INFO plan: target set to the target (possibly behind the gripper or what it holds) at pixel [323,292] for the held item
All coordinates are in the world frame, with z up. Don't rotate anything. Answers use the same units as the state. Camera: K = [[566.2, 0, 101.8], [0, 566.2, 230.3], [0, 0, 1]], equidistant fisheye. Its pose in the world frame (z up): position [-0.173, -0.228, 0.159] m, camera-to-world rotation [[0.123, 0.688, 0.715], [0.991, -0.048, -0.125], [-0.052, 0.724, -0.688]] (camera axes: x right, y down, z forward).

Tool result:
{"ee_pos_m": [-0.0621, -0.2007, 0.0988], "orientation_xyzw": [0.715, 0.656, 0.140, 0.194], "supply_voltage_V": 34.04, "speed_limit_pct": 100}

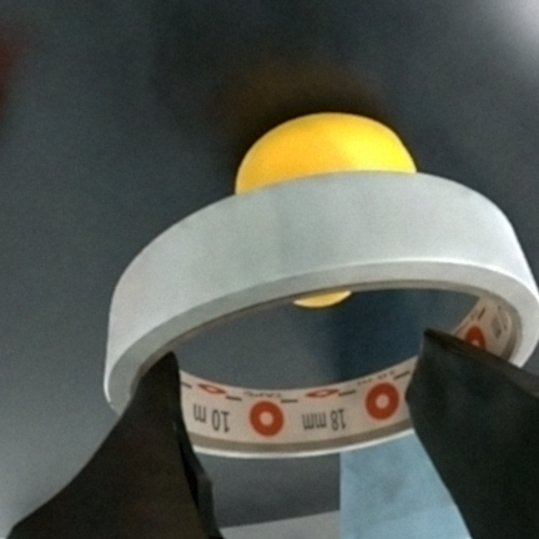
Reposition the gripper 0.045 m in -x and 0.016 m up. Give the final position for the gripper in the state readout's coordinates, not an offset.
[-0.1071, -0.2007, 0.1148]

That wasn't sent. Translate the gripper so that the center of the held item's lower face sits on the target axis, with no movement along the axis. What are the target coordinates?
[-0.0604, -0.1979, 0.0988]
